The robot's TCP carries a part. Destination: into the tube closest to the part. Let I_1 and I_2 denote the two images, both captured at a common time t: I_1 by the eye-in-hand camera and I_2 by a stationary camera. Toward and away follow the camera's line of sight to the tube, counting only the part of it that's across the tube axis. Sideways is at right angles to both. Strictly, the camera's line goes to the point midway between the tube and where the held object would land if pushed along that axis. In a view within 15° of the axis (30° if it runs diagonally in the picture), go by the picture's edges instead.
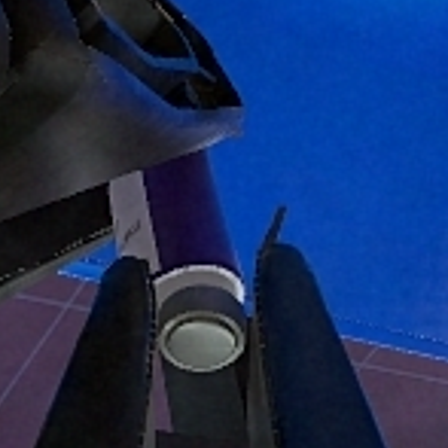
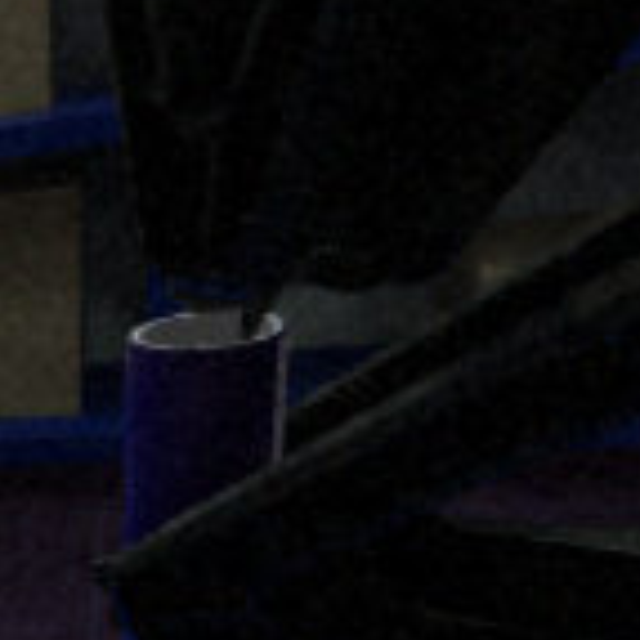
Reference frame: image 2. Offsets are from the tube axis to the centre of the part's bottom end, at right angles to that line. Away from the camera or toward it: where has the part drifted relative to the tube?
Toward it
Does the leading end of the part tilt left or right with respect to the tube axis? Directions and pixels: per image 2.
Left
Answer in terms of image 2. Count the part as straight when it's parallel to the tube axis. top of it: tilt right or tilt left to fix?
left
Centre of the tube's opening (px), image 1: [188, 304]
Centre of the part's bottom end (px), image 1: [202, 314]
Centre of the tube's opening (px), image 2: [205, 330]
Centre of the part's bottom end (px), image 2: [250, 280]
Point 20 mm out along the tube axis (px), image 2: [214, 113]
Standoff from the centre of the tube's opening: 6 mm
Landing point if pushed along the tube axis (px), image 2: [247, 344]
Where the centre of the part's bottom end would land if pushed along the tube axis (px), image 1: [191, 264]
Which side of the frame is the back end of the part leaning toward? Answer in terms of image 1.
Left
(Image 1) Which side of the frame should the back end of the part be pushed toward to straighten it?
Right
